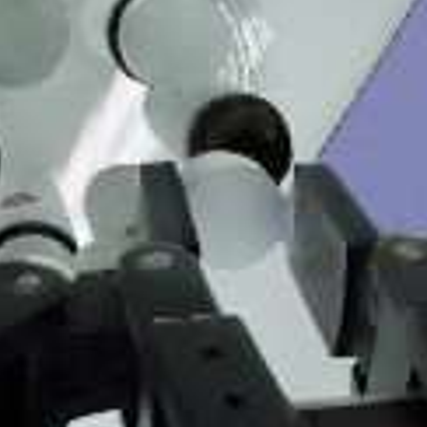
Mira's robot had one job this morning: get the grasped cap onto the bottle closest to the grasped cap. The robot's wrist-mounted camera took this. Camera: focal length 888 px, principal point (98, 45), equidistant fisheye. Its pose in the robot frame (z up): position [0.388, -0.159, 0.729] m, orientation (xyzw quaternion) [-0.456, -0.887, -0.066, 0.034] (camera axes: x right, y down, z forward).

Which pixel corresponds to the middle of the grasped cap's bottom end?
(215, 200)

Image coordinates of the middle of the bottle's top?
(252, 155)

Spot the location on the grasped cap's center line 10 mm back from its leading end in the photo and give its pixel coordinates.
(228, 214)

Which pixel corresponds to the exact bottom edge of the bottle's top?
(251, 197)

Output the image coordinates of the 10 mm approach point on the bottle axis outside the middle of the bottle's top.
(266, 165)

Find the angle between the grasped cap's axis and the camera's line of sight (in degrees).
21 degrees

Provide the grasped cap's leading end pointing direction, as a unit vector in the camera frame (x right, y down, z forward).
[-0.12, -0.09, 0.99]

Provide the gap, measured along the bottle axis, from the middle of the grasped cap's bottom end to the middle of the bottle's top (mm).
8.0 mm

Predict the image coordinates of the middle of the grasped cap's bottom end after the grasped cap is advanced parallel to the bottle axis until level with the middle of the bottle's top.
(206, 191)

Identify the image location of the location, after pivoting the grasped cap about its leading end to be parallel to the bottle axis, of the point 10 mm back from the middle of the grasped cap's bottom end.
(228, 214)

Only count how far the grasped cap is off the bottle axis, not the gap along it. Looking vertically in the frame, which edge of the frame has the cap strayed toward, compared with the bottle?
The bottom edge

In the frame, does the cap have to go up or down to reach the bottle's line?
It has to go up in the frame.

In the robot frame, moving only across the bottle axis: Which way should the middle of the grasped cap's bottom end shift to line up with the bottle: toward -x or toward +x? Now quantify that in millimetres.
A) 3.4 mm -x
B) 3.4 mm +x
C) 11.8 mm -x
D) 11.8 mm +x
C

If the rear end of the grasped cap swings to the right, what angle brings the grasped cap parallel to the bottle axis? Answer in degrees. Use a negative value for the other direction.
0

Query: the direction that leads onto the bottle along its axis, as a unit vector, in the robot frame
[0.00, 0.00, -1.00]

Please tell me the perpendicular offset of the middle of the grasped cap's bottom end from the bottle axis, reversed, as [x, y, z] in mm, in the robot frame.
[-11.8, 3.8, 0.0]

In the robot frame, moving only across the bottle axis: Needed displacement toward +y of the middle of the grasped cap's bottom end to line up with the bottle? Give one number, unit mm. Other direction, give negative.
3.8
